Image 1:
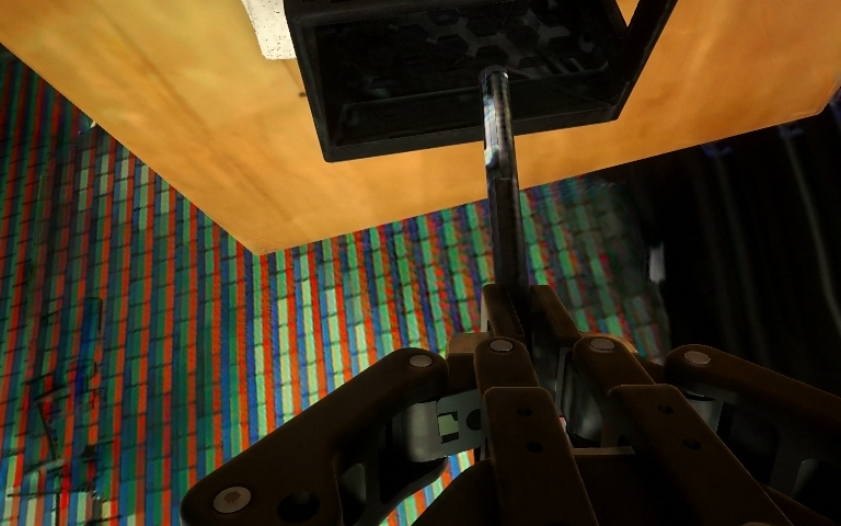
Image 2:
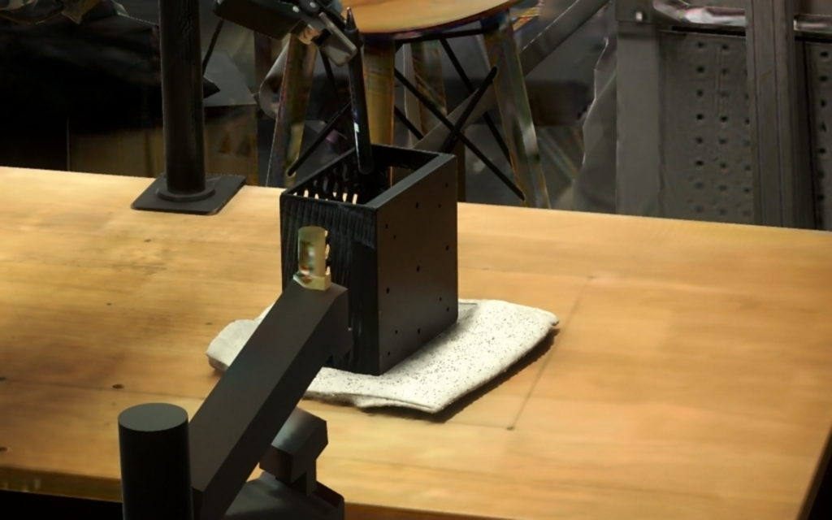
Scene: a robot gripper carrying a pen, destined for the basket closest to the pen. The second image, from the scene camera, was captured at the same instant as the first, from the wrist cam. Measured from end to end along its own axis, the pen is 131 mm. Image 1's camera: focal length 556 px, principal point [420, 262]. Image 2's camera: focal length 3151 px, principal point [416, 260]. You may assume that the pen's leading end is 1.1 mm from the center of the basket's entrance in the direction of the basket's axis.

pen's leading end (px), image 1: [492, 73]
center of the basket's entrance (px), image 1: [483, 72]
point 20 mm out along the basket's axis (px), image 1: [496, 115]
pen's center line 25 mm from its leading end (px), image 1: [497, 128]
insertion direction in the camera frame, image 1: [-0.18, -0.90, 0.40]
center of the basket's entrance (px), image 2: [364, 173]
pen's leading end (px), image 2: [366, 171]
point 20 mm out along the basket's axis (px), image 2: [364, 148]
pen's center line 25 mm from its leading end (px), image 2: [363, 140]
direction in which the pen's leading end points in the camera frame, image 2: [0.09, 0.87, 0.48]
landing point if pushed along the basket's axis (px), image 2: [366, 172]
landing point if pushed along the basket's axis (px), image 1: [492, 71]
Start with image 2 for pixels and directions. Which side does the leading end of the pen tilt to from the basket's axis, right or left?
right
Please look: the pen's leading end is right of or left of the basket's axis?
right
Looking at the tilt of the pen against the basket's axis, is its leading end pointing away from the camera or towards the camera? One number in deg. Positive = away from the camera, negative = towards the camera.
+8.1
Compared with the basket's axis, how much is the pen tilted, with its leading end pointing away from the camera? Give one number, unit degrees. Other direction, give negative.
+8.1
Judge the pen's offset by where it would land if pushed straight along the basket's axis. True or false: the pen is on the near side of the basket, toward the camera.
False
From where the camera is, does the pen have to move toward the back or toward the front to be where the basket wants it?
front
